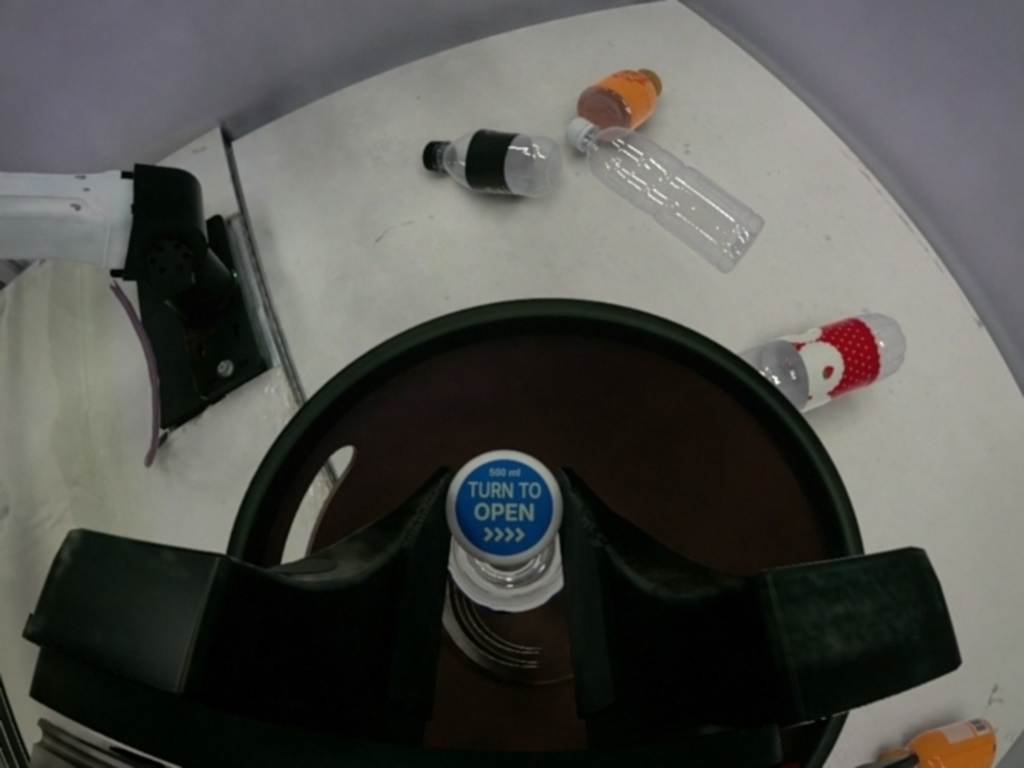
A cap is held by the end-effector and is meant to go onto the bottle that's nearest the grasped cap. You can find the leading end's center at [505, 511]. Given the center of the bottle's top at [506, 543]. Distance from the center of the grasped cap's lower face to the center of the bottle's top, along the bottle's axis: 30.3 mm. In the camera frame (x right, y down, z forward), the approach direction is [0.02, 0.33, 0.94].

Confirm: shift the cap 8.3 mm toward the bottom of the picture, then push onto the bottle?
Yes. It's already straight, so go ahead.

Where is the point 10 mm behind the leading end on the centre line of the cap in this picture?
[504, 508]

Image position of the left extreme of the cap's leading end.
[450, 510]

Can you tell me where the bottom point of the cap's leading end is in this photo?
[505, 566]

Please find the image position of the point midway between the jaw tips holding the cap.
[505, 463]

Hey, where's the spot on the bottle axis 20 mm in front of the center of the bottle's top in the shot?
[504, 541]

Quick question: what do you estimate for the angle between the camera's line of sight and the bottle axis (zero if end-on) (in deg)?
2

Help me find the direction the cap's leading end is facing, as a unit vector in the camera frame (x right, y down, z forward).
[0.01, 0.31, 0.95]

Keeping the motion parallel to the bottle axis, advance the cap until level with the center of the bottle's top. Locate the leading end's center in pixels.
[507, 519]

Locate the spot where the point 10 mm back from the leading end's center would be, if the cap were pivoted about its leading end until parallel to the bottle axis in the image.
[504, 508]

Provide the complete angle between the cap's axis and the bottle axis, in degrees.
1
